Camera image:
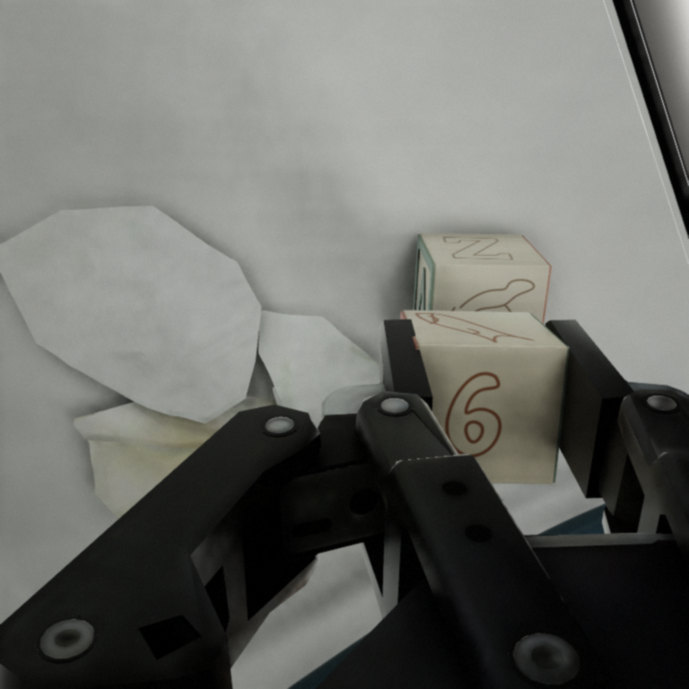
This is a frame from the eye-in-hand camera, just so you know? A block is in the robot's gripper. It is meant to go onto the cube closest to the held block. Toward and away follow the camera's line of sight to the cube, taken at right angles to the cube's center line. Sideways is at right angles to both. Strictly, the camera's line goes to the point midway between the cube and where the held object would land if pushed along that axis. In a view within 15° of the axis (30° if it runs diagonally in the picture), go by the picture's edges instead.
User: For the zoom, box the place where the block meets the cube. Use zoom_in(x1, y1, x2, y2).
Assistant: zoom_in(290, 180, 650, 540)
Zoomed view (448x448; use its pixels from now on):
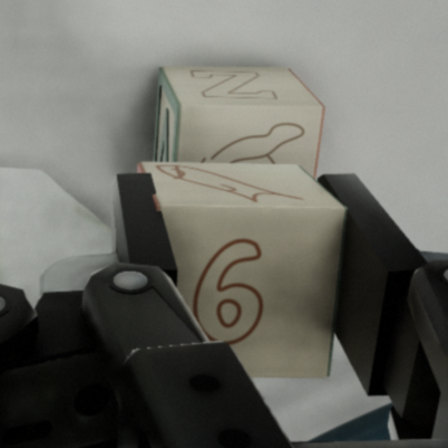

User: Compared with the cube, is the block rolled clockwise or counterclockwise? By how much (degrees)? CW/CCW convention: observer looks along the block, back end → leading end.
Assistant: 0°

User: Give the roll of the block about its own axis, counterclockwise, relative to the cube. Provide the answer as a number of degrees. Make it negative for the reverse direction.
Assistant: 0

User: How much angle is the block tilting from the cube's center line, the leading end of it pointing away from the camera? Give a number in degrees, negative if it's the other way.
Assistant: 7

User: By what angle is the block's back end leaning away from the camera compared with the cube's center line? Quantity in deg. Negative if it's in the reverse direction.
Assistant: -7

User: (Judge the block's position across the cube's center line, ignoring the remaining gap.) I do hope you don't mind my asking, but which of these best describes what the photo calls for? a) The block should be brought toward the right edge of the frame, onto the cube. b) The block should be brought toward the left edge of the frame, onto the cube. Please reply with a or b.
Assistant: a

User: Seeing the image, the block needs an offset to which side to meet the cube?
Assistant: The right

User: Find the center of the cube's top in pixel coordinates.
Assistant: (245, 173)

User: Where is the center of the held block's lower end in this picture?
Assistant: (213, 238)

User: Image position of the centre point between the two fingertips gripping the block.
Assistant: (227, 224)

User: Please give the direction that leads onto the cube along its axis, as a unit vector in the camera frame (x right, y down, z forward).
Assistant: [-0.05, -0.40, 0.91]

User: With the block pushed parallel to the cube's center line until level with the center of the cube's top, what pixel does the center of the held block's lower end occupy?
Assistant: (194, 193)

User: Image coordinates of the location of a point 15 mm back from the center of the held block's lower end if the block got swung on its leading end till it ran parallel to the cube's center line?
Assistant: (229, 274)
